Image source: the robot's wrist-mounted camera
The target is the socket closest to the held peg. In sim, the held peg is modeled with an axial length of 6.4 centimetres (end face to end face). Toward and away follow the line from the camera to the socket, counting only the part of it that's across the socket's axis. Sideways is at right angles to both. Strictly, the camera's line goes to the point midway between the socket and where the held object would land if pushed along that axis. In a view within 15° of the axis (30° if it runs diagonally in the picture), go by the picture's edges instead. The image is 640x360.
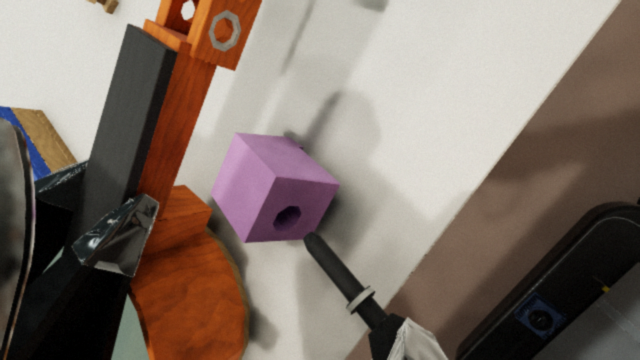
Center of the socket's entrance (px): (287,218)
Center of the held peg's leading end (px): (307,235)
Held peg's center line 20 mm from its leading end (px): (341,276)
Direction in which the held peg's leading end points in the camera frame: [-0.62, -0.66, 0.43]
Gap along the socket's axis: 11.3 mm
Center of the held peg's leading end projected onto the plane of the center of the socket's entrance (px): (292,218)
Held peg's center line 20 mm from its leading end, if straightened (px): (339,272)
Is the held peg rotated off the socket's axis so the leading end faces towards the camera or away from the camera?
Towards
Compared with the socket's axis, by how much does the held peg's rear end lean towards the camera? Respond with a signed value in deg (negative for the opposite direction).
-13
